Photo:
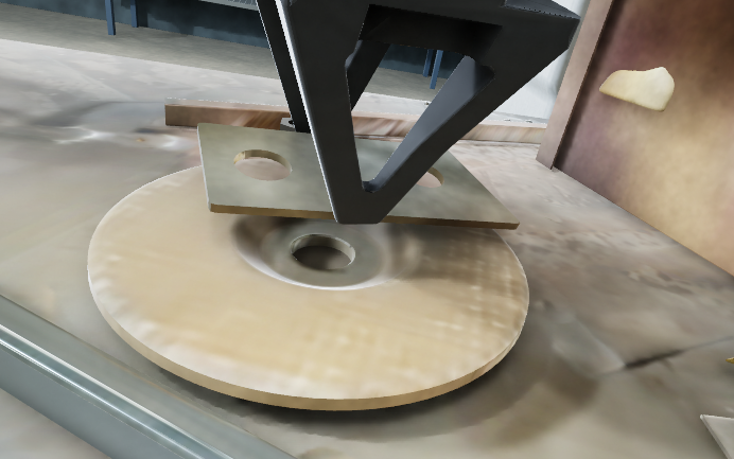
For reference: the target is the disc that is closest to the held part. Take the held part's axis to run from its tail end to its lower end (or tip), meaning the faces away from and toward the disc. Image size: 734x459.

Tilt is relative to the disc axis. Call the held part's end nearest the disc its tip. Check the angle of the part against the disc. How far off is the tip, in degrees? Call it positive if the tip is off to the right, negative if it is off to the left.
-6°

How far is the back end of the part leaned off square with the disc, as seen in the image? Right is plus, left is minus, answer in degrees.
6°

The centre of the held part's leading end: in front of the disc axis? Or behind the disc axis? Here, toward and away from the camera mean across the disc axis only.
Behind

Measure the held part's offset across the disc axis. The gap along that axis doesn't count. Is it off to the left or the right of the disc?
right

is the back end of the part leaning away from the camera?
no

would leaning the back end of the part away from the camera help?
yes

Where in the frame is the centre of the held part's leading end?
(360, 180)

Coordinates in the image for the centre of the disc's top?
(326, 234)

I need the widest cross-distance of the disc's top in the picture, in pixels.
439

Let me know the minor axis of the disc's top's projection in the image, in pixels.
230

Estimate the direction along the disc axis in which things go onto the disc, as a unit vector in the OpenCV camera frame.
[-0.17, 0.85, 0.49]

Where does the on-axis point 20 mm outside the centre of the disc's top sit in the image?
(333, 182)

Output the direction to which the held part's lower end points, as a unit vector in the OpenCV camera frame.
[-0.26, 0.76, 0.60]

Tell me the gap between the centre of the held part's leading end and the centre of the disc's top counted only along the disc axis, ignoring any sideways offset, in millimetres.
15.6

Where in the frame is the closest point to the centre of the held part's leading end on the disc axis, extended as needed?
(331, 194)

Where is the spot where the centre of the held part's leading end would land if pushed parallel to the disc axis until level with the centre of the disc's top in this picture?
(353, 218)
